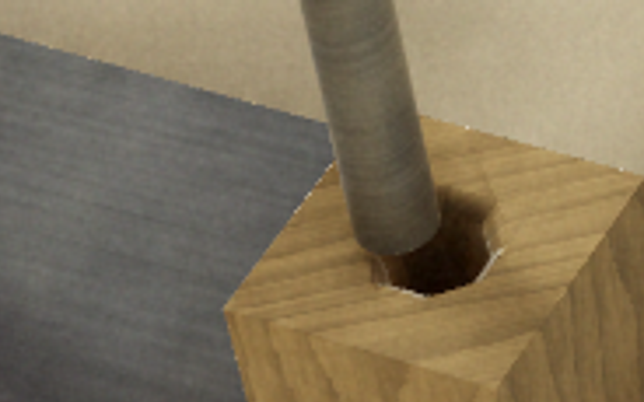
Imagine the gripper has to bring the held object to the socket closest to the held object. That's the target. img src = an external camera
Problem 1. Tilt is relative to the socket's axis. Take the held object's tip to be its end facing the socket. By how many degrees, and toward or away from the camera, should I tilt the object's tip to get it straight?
2 degrees, away from the camera.

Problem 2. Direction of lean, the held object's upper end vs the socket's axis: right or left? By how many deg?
0°

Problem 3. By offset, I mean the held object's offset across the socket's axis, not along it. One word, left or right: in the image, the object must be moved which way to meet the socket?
right

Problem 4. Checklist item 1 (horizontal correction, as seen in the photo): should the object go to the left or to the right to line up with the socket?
Right

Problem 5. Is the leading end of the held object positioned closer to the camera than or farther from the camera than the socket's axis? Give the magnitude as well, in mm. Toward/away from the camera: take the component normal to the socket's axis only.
farther, 1.5 mm

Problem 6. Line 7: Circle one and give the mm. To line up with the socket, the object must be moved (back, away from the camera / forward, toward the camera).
Forward, toward the camera, 1.5 mm

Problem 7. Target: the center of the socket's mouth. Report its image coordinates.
(434, 241)

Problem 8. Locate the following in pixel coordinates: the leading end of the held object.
(397, 228)

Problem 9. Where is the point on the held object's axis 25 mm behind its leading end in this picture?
(352, 28)

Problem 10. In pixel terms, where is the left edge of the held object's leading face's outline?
(353, 238)

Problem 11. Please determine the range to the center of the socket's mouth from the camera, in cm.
49.1 cm

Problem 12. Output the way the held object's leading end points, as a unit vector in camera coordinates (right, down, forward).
[0.19, 0.64, 0.74]

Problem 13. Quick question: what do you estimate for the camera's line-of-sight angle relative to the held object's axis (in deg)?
48°

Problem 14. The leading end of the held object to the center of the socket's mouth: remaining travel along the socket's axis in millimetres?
1.3 mm

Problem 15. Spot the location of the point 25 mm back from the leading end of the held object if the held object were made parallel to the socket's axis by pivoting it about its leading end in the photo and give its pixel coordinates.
(354, 33)
